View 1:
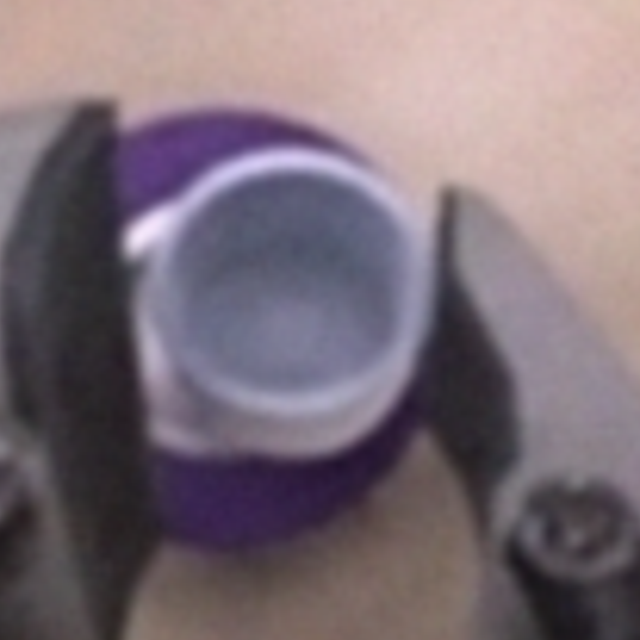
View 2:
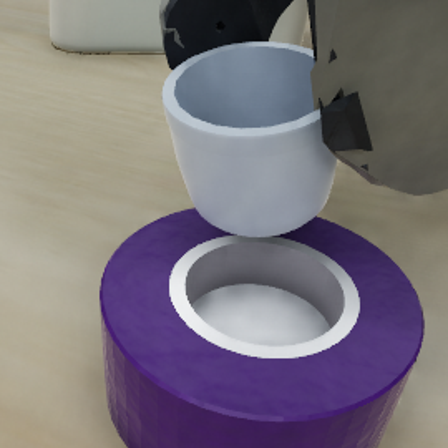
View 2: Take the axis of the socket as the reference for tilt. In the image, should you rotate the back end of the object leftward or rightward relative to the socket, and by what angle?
Rightward, 9°
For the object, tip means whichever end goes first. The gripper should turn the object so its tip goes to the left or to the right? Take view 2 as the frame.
So the tip goes to the left.
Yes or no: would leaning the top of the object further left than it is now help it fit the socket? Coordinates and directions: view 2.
no
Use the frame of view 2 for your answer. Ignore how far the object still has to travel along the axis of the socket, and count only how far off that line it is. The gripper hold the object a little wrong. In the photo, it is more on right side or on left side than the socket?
Left side
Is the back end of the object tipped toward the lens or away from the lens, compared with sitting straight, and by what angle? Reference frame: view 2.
Toward the lens, 12°
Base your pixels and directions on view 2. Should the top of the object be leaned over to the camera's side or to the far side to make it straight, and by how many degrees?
To the far side, 12 degrees.
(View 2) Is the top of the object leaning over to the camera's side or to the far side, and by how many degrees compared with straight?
To the camera's side, 12 degrees.
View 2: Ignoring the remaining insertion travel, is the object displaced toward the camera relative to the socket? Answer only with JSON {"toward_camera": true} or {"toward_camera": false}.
{"toward_camera": false}
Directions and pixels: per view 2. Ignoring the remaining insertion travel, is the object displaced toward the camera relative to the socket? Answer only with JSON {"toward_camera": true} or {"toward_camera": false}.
{"toward_camera": false}
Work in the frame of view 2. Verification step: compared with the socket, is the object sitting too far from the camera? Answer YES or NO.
YES
